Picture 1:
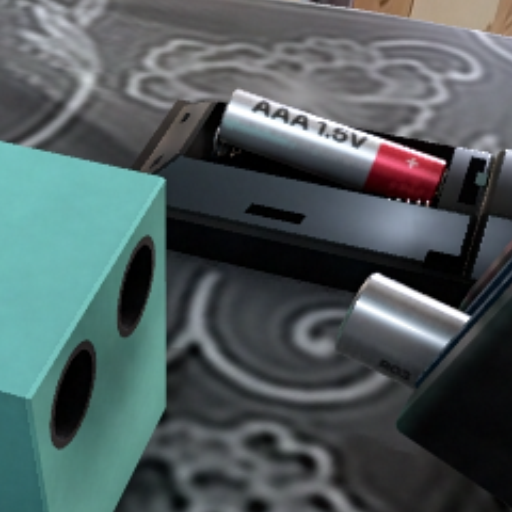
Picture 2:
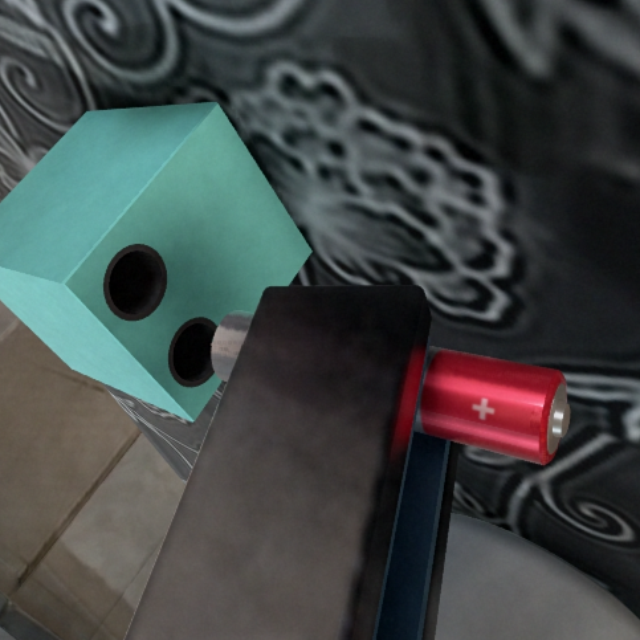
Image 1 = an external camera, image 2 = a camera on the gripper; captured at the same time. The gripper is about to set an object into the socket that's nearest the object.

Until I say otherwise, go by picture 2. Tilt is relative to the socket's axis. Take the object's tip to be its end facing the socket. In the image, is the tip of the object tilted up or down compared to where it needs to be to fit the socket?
down
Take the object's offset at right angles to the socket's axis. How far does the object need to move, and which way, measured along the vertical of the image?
6 mm toward the top
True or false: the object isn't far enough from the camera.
True
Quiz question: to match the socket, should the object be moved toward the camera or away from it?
Away from it
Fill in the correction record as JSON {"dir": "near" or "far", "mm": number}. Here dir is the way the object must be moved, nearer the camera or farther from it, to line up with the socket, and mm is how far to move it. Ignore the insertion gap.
{"dir": "far", "mm": 2}
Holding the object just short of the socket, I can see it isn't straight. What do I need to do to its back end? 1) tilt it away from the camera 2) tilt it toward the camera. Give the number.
2
